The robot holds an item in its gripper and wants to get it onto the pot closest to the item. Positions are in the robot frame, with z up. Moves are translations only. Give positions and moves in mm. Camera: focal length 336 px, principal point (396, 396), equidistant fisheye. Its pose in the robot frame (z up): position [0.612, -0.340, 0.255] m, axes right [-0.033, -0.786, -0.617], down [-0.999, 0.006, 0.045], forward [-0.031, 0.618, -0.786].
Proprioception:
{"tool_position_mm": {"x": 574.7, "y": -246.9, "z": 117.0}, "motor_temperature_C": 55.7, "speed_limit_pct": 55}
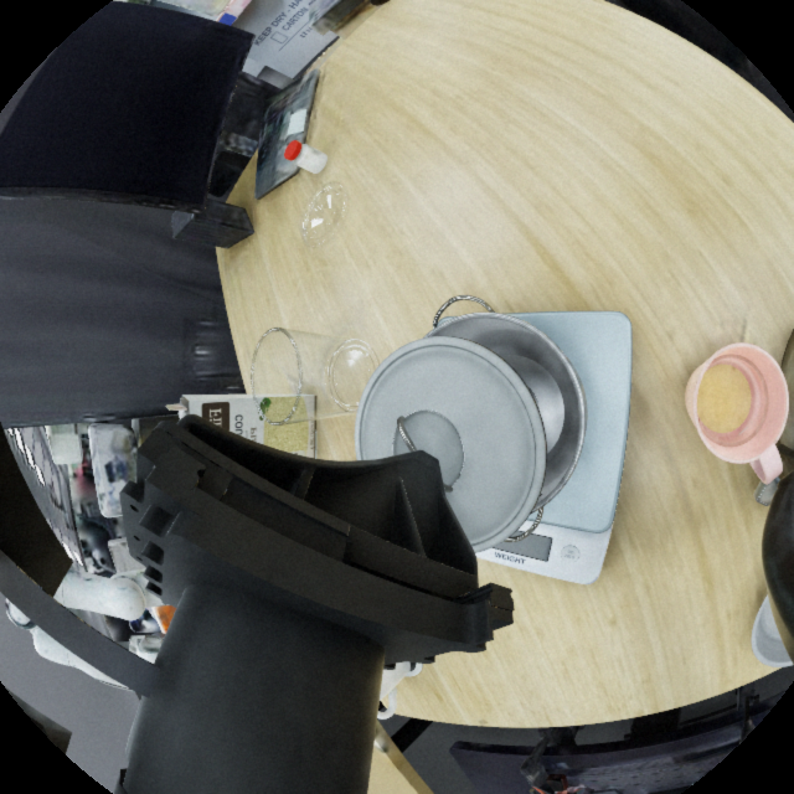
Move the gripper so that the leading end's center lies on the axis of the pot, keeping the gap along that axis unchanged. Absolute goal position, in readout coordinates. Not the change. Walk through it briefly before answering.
Now at {"x": 574.7, "y": -246.9, "z": 117.0}
Move by {"x": 14.5, "y": -15.6, "z": 0.0}
x: 574.7 + 14.5 = 589.2
y: -246.9 - 15.6 = -262.5
z: 117.0 + 0.0 = 117.0
Final answer: {"x": 589.2, "y": -262.5, "z": 117.0}
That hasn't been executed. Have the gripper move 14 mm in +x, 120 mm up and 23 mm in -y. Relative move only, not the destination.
{"x": 14.0, "y": -23.0, "z": 120.0}
